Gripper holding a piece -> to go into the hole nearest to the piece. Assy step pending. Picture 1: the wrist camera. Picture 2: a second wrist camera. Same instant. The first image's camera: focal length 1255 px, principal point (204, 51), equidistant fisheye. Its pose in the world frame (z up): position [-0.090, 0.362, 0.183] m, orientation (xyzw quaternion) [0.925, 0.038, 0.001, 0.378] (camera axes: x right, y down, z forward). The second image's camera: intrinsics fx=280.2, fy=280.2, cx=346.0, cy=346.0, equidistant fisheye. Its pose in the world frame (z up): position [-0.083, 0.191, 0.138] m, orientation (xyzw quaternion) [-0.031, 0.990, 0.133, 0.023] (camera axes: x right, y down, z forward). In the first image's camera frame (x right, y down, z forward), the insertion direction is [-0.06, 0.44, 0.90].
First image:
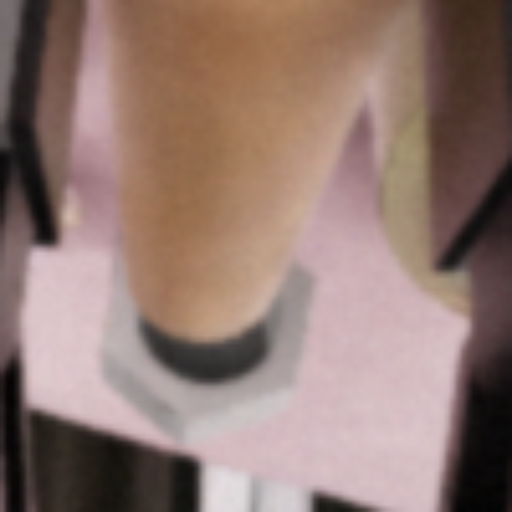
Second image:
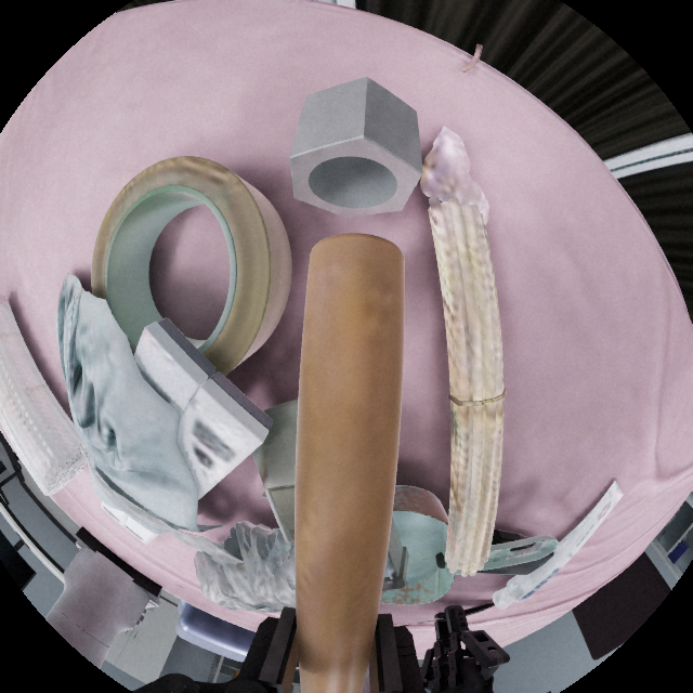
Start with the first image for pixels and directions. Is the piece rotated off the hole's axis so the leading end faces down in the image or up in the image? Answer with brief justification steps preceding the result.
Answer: Leading end at (202, 267)
50 mm back along its center line: (216, 184)
If it were straight, that would be at (223, 165)
The difference has a component of 19.1 px down in the image
At about 6.96 px/mm, that's 19.1 / 6.96 = 2.7 mm
Its rear end leans asin(2.7 / 50) = 3° that way, so its leading end points up in the image
So: up

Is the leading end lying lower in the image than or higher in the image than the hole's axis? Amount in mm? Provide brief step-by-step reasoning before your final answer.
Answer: Leading end at (202, 267), hole at (209, 313)
Gap along the axis ≈ 23.0 mm
Pushed straight in, it lands at (195, 300)
Its miss has a component of 12.2 px up in the image
Scale that way ≈ 5.09 px/mm
Offset = 12.2 / 5.09 = 2.4 mm
So: 2.4 mm higher

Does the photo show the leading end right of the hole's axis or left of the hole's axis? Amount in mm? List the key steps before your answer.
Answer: Leading end at (202, 267), hole at (209, 313)
Gap along the axis ≈ 23.0 mm
Pushed straight in, it lands at (195, 300)
Its miss has a component of 13.9 px left
Scale that way ≈ 5.28 px/mm
Offset = 13.9 / 5.28 = 2.6 mm
So: 2.6 mm left
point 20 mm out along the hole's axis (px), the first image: (216, 285)
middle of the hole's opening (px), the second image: (352, 185)
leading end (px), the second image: (357, 253)
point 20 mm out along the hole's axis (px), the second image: (348, 240)
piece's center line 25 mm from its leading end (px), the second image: (353, 340)
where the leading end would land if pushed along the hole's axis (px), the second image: (361, 189)

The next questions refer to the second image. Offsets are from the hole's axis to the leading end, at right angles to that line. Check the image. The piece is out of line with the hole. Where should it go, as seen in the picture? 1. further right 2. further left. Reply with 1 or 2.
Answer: 2
